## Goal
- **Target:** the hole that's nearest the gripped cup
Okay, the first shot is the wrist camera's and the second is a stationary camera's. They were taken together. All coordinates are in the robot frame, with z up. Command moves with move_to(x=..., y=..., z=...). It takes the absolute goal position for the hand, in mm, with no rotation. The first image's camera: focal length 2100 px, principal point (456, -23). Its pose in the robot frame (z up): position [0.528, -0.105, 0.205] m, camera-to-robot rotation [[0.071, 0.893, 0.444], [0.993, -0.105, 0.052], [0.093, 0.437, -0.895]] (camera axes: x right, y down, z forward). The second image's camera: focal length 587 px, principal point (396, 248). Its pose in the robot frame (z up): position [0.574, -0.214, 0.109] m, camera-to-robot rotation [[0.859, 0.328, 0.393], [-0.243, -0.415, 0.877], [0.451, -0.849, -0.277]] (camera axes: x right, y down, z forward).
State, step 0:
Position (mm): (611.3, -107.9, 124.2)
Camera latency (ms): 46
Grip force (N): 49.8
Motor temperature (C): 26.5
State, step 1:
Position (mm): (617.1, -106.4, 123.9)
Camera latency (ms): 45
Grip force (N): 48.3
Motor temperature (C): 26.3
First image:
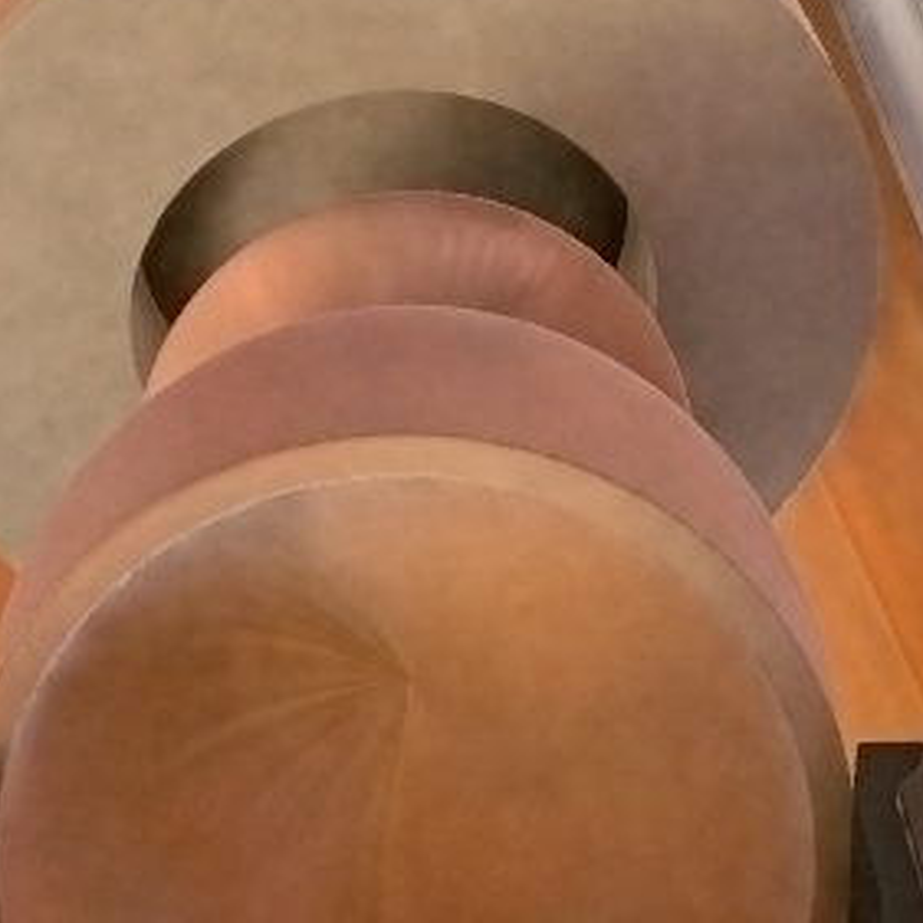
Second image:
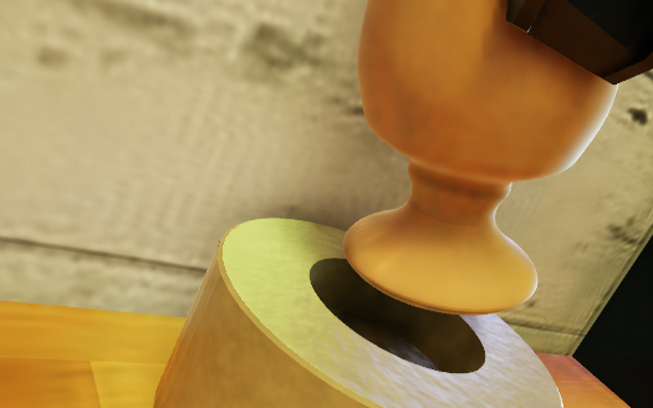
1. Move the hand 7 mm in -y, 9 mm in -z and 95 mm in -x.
move_to(x=522.1, y=-113.4, z=114.9)

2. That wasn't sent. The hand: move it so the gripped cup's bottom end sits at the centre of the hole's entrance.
move_to(x=613.8, y=-106.8, z=110.8)

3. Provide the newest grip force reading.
48.3 N
